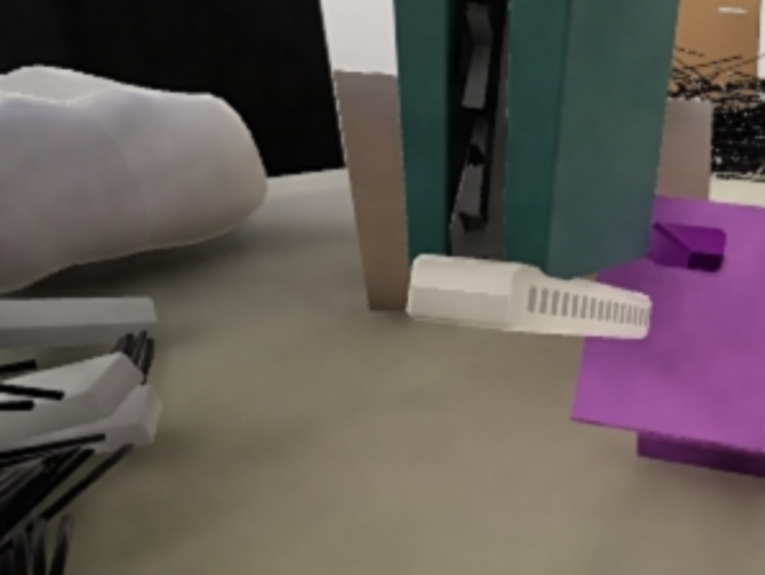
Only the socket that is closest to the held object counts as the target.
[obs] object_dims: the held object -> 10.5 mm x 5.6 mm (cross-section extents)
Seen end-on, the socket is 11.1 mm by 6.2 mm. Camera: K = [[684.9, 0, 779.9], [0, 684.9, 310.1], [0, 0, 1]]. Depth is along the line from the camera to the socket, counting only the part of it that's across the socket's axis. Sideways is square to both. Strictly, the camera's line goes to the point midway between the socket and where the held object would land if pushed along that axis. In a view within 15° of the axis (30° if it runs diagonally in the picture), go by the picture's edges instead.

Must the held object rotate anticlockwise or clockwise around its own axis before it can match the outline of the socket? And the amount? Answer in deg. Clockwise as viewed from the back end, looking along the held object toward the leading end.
1.8° clockwise
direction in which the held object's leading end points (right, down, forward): [0.15, 0.06, 0.99]
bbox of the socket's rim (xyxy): [644, 221, 727, 273]
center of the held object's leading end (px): (613, 313)
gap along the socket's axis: 7.7 mm
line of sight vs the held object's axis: 22.5°
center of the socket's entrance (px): (686, 246)
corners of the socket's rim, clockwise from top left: (652, 221), (727, 229), (720, 273), (644, 263)
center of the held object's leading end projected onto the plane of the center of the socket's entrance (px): (634, 321)
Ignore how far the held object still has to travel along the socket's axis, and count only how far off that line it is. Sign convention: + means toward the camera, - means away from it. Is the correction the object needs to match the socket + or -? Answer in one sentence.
The correction is +.
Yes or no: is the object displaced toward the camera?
No
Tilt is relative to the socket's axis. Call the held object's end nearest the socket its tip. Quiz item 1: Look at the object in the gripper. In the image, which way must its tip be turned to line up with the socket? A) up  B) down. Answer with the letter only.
B
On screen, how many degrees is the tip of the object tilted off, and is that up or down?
3.8°, up
